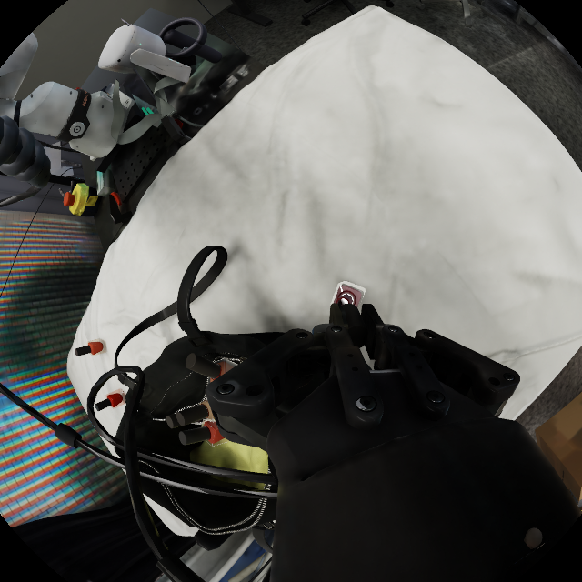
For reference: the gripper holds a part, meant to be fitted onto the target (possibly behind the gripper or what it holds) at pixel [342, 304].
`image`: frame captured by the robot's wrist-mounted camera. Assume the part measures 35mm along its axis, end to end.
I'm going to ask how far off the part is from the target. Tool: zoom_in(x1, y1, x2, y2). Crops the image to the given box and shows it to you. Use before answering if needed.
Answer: zoom_in(310, 260, 410, 360)
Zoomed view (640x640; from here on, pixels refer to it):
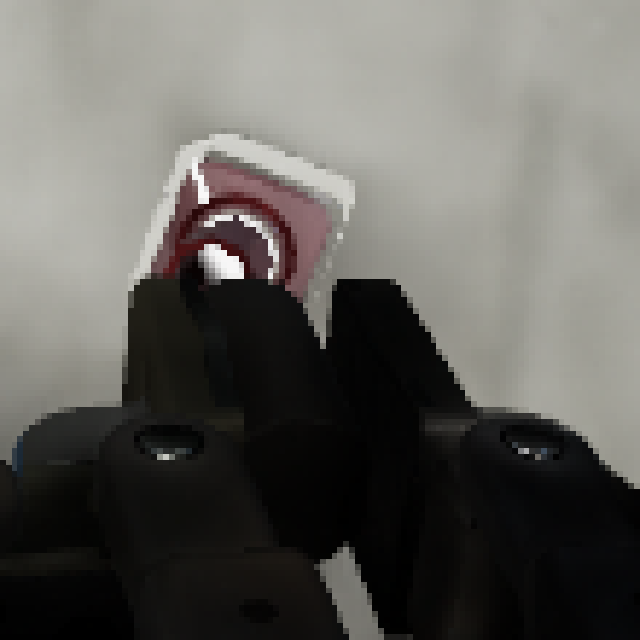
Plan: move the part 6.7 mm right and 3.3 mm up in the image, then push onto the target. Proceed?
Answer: No. That move goes the wrong way. Swing the part's back end 15 degrees left and 15 degrees up in the image, pivoting on its leading end. Shift the part 6.7 mm left and 3.3 mm up in the image. Then guide it straight on.
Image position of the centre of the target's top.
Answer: (209,284)
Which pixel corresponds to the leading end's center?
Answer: (240,343)
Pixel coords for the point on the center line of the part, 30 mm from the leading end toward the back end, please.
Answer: (284,474)
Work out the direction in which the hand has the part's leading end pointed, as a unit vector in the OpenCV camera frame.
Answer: [0.06, -0.34, 0.94]
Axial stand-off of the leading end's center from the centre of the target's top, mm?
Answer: Can't tell exactly when looking along the axis: roughly 7 to 29 mm. A side view would help.
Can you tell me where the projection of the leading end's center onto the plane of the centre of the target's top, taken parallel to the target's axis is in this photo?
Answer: (259,311)
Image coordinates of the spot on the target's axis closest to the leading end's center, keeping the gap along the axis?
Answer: (182,312)
